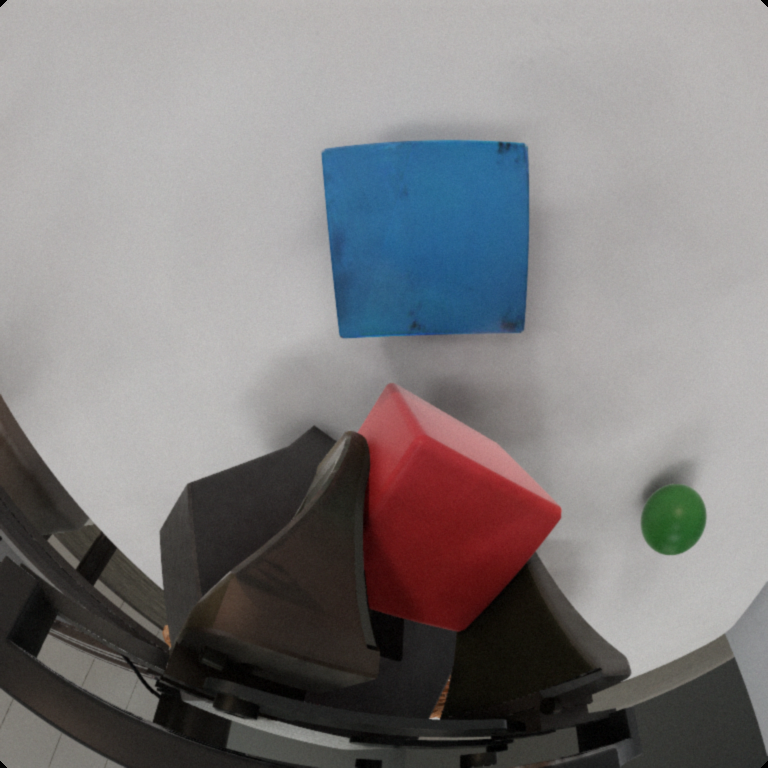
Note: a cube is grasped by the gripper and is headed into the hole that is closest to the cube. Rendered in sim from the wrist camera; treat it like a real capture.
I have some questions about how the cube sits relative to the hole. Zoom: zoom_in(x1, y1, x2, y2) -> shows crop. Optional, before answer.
zoom_in(150, 290, 600, 740)
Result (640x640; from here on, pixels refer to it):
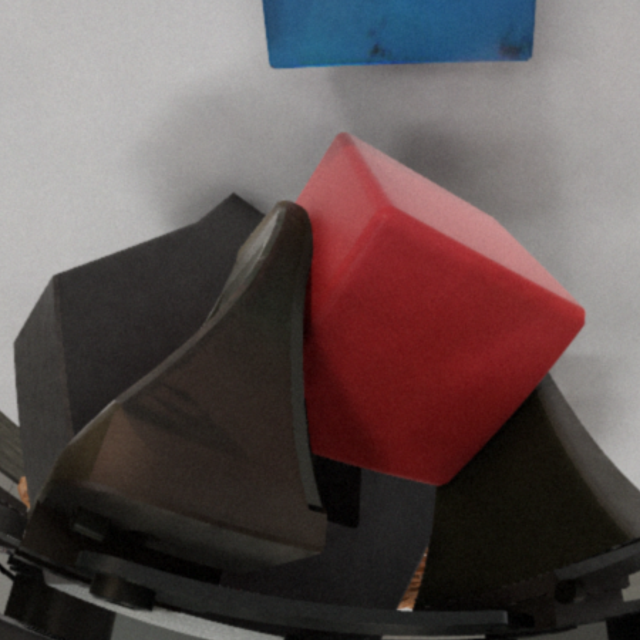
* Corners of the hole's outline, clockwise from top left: (224, 293), (364, 374), (358, 530), (174, 460)
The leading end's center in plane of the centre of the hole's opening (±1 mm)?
No
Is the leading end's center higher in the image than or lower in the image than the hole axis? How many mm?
0.4 mm lower
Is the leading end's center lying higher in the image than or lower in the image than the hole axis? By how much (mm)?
0.4 mm lower
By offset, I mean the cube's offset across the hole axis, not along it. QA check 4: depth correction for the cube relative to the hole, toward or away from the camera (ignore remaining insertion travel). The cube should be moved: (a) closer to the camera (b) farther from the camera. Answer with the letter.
b
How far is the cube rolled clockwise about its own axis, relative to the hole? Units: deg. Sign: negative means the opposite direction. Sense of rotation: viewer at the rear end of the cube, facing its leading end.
0
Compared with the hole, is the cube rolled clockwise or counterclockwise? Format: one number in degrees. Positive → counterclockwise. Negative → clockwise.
0
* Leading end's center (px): (332, 388)
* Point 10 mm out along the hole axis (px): (311, 398)
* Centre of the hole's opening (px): (287, 412)
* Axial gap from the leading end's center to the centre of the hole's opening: 19.3 mm
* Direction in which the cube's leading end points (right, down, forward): [-0.53, 0.84, 0.15]
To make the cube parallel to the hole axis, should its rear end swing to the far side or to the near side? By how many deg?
8° to the near side
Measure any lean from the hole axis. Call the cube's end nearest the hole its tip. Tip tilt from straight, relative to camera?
8° toward the camera.
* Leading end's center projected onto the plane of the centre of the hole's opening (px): (282, 416)
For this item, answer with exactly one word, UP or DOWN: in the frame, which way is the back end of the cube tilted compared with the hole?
UP
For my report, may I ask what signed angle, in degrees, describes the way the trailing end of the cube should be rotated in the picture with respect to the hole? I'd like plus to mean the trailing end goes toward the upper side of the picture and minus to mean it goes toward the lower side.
-17°
